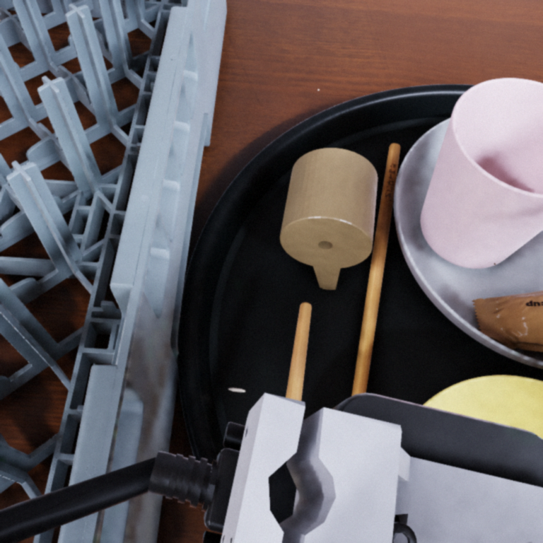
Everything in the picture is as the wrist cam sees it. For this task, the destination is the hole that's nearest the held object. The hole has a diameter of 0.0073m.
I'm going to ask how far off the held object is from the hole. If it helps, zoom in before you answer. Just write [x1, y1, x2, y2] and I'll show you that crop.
[210, 210, 390, 390]
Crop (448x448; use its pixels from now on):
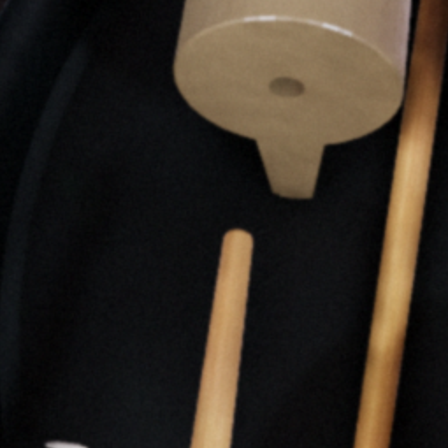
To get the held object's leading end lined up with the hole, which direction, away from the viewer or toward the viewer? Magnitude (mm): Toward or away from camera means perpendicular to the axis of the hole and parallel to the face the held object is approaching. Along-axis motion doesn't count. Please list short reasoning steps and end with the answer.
Leading end at [238, 235], hole at [286, 87]
Gap along the axis ≈ 33.0 mm
Pushed straight in, it lands at [259, 90]
Its miss has a component of 6.1 px away from the viewer
Scale that way ≈ 2.69 px/mm
Offset = 6.1 / 2.69 = 2.3 mm
Answer: 2.3 mm toward
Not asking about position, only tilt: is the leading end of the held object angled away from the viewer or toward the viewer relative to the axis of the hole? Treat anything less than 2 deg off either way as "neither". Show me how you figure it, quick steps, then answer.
Leading end at [238, 235]
30 mm back along its center line: [219, 375]
If it were straight, that would be at [217, 384]
The difference has a component of 7.6 px toward the viewer
At about 1.94 px/mm, that's 7.6 / 1.94 = 3.9 mm
Its rear end leans asin(3.9 / 30) = 7° that way, so its leading end points away from the viewer
Answer: away
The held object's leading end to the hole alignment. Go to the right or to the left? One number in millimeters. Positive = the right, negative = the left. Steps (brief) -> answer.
Leading end at [238, 235], hole at [286, 87]
Gap along the axis ≈ 33.0 mm
Pushed straight in, it lands at [259, 90]
Its miss has a component of 26.2 px to the left
Scale that way ≈ 4.98 px/mm
Offset = 26.2 / 4.98 = 5.3 mm
Answer: +5.3
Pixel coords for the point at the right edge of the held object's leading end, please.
[253, 237]
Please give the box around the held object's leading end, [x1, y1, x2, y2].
[224, 226, 253, 243]
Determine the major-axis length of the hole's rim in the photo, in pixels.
37
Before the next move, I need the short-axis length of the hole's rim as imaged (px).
20
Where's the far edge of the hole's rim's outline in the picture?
[285, 97]
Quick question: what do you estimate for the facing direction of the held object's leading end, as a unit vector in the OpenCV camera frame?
[0.15, -0.79, 0.60]
